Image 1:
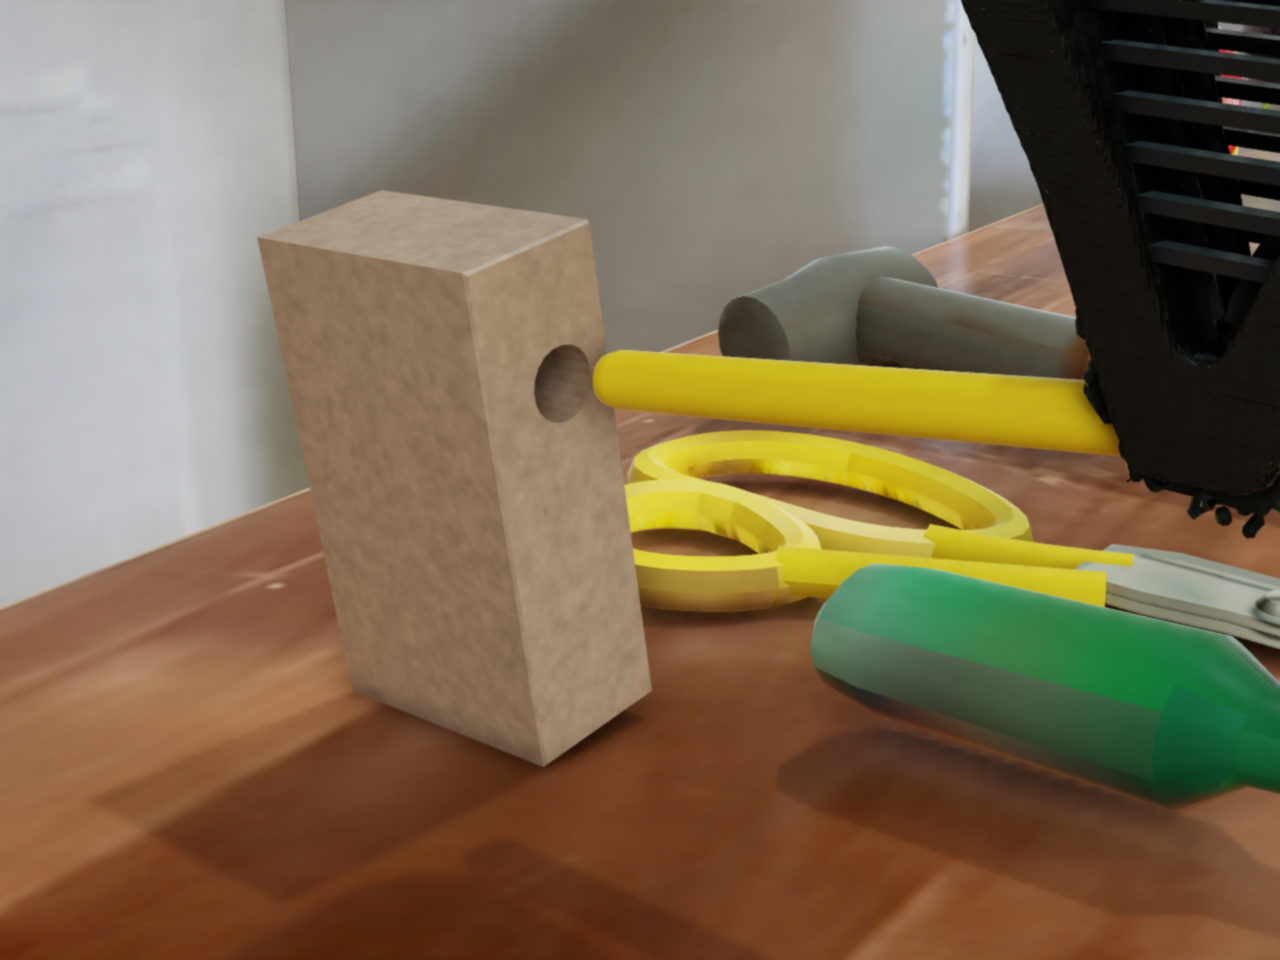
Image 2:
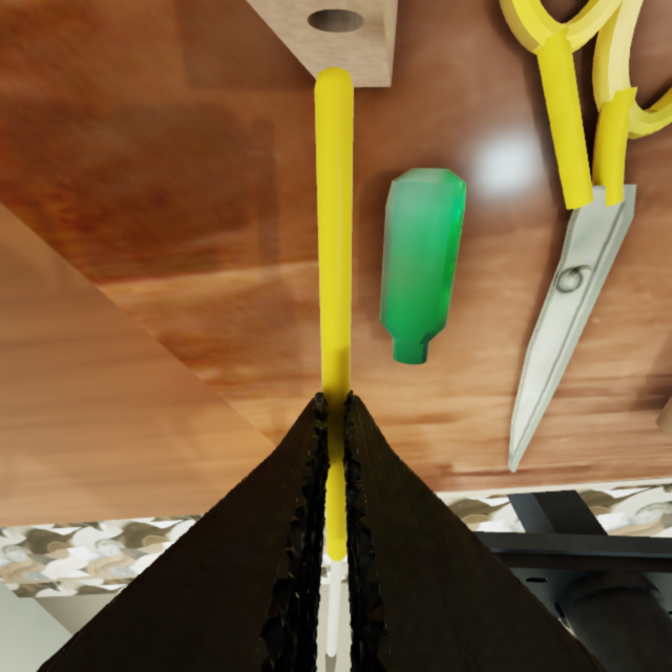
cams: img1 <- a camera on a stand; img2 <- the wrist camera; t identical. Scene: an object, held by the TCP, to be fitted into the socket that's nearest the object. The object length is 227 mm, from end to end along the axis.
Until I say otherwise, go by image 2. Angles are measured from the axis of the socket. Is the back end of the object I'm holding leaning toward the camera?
Yes.

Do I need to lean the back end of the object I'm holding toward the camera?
No.

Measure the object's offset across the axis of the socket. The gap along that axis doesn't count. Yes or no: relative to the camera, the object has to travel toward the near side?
No
